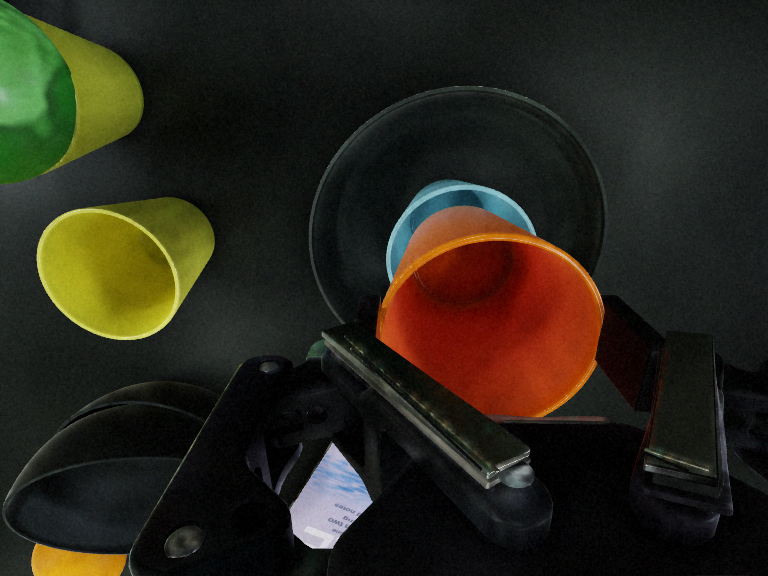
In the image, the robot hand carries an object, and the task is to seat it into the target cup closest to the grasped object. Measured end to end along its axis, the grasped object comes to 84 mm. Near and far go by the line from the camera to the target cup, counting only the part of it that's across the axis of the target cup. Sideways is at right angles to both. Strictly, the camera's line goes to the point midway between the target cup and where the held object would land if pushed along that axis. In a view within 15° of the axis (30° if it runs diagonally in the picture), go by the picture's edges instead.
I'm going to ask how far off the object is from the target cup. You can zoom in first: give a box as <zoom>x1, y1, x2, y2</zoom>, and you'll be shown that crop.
<zoom>370, 110, 640, 380</zoom>
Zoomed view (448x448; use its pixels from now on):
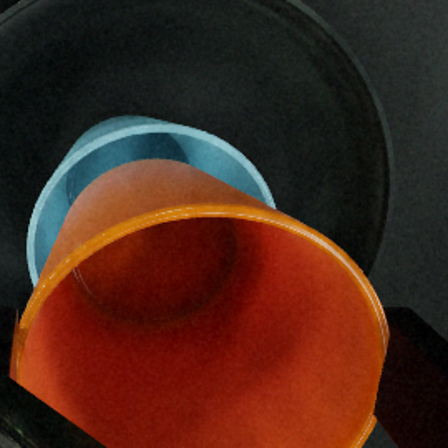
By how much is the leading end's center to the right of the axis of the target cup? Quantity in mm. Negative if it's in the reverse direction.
-0.1
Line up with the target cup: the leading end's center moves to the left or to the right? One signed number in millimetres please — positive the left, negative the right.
-0.1
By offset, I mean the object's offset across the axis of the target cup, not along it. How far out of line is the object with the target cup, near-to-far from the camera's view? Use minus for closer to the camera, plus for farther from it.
-2.9 mm
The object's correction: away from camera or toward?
Away from the camera.
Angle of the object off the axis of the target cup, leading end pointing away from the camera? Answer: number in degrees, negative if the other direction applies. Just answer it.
-1
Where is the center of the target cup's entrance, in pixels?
(152, 251)
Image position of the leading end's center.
(149, 244)
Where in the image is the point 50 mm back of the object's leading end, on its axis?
(173, 315)
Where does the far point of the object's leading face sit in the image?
(176, 319)
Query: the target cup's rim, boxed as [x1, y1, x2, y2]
[35, 133, 272, 355]
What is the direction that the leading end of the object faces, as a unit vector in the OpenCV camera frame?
[0.04, -0.41, 0.91]
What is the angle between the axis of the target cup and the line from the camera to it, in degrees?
21 deg
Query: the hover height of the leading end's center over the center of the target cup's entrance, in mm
1.4 mm
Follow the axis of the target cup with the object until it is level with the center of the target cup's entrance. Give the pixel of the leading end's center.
(149, 243)
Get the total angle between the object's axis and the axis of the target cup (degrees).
1 deg
